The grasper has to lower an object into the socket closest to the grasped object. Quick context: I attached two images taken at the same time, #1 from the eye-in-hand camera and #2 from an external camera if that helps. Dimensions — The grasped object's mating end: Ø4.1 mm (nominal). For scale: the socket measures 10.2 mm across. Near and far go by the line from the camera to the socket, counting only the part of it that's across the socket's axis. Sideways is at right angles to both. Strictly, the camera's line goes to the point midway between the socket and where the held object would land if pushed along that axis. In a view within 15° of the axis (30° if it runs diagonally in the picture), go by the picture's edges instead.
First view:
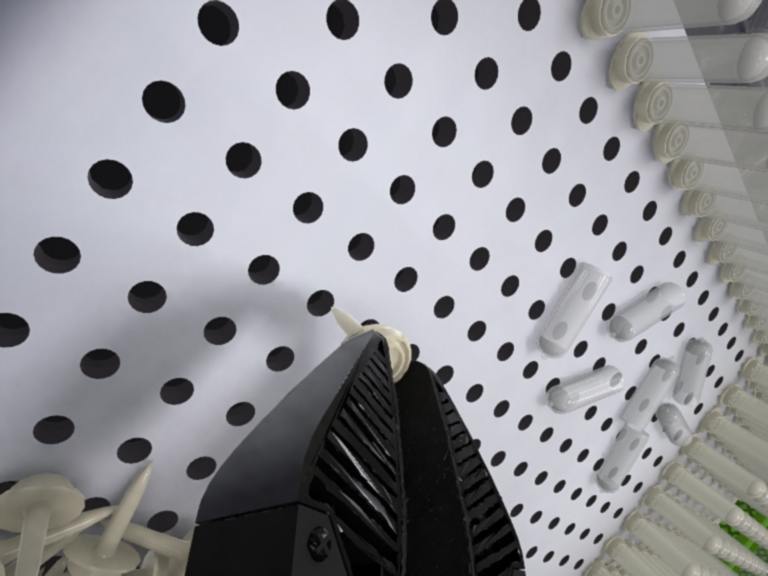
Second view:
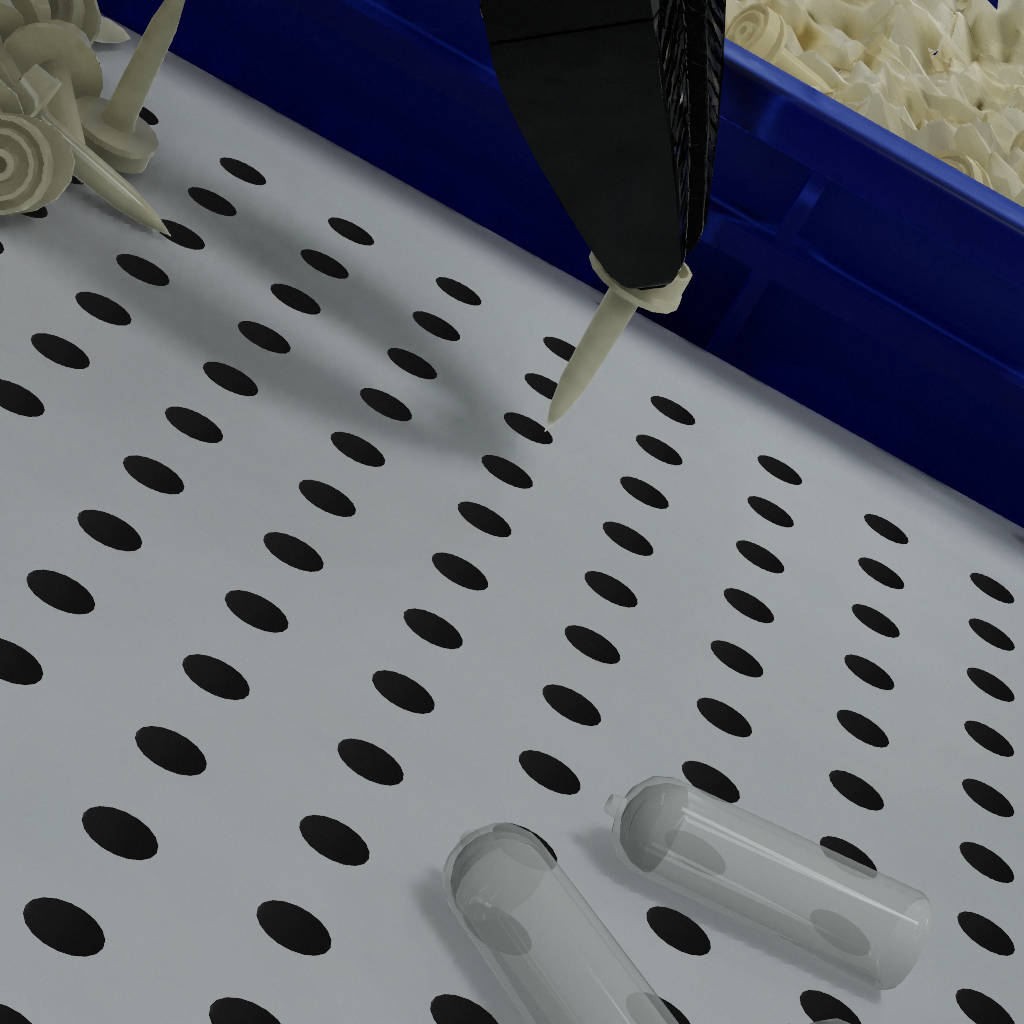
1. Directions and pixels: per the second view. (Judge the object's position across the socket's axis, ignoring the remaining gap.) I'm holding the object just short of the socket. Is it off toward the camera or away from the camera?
It's off away from the camera.
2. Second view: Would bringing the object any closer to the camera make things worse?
No
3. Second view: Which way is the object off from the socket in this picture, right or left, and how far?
Right, 2 mm
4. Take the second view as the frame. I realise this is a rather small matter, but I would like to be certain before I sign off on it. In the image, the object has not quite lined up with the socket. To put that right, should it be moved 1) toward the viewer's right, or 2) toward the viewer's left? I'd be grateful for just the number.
2
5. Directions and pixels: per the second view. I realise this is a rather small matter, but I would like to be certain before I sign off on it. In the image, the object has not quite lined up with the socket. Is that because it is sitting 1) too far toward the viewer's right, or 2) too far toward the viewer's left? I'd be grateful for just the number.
1
